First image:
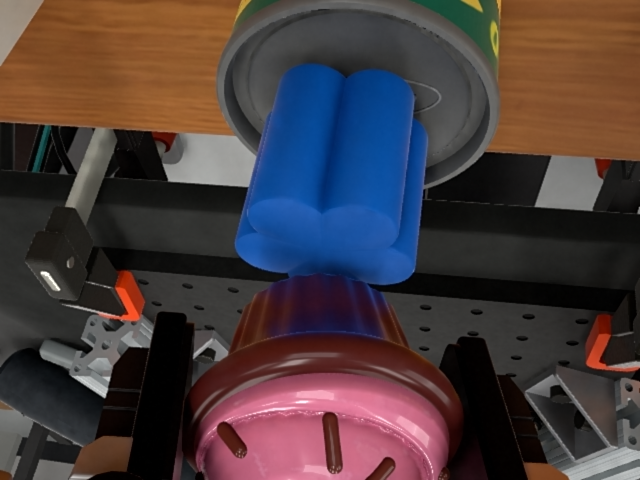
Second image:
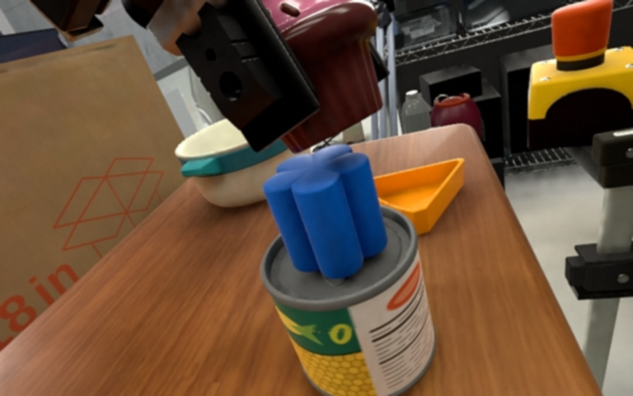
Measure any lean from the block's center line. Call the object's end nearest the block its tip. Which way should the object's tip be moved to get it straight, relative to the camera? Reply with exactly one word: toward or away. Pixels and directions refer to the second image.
away
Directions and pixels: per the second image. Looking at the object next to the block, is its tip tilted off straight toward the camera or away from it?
Its tip is tilted off toward the camera.
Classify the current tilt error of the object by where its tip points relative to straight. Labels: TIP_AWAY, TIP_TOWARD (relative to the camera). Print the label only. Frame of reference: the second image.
TIP_TOWARD
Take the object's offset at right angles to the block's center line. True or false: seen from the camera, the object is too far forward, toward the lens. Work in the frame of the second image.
True
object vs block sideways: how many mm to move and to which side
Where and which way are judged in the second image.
11.2 mm, left
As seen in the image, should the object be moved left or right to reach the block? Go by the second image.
Left
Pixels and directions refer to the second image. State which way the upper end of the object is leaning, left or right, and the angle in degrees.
Left, 11 degrees
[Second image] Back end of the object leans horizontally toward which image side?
Left
